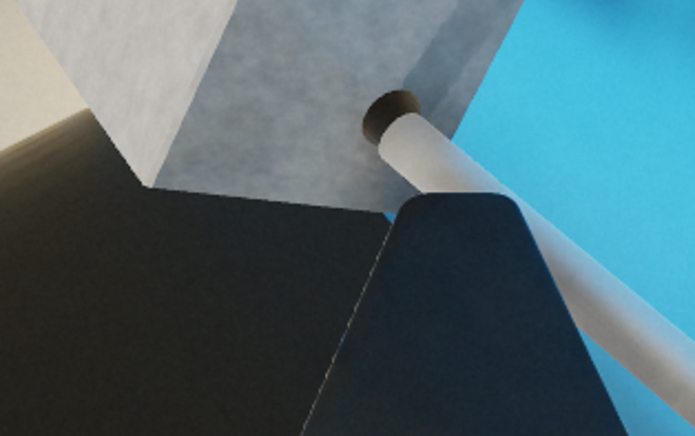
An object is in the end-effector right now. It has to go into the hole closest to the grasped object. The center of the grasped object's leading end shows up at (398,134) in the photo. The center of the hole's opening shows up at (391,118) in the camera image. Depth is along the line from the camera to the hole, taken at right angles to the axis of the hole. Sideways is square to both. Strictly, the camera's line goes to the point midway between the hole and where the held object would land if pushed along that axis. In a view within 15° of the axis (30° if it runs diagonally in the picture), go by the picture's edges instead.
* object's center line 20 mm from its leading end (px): (531,246)
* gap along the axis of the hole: 1 mm
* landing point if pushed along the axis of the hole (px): (394,130)
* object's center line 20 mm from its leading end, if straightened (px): (504,241)

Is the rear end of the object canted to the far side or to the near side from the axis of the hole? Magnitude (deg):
13 deg to the far side

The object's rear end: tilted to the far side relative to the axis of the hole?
yes

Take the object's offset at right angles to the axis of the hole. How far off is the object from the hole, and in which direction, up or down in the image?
1 mm down

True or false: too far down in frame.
True

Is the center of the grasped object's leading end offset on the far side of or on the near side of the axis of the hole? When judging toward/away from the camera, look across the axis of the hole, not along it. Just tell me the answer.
far side

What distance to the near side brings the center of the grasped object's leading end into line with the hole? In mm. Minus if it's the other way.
2
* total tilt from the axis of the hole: 14 deg
